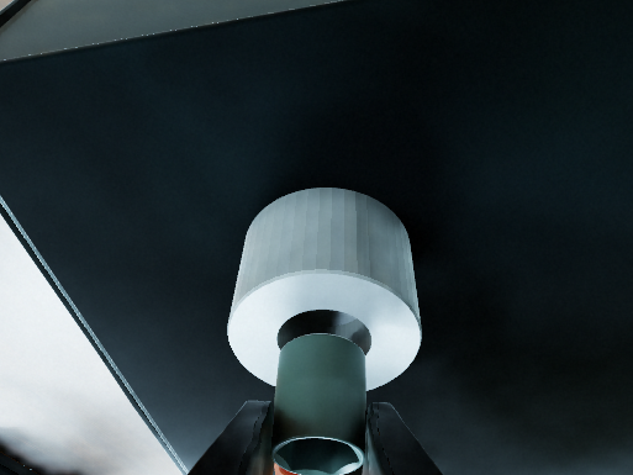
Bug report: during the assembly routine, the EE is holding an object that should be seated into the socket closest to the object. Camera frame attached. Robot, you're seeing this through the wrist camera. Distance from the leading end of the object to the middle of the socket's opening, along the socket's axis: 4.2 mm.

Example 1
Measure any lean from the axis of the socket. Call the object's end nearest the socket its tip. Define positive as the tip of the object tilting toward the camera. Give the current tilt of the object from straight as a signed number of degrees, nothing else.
5
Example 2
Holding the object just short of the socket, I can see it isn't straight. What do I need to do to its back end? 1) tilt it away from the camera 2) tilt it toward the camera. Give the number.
2
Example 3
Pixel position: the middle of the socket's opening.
(324, 341)
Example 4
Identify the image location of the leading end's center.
(322, 356)
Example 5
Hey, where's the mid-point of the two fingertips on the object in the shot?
(318, 436)
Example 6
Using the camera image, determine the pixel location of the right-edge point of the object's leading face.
(365, 358)
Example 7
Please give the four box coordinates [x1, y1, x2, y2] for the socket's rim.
[276, 309, 371, 370]
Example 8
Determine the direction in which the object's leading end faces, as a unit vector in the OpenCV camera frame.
[0.04, -0.71, 0.71]
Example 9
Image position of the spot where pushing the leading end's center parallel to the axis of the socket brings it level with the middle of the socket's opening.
(323, 339)
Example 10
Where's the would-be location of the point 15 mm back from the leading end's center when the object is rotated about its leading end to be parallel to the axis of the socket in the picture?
(319, 430)
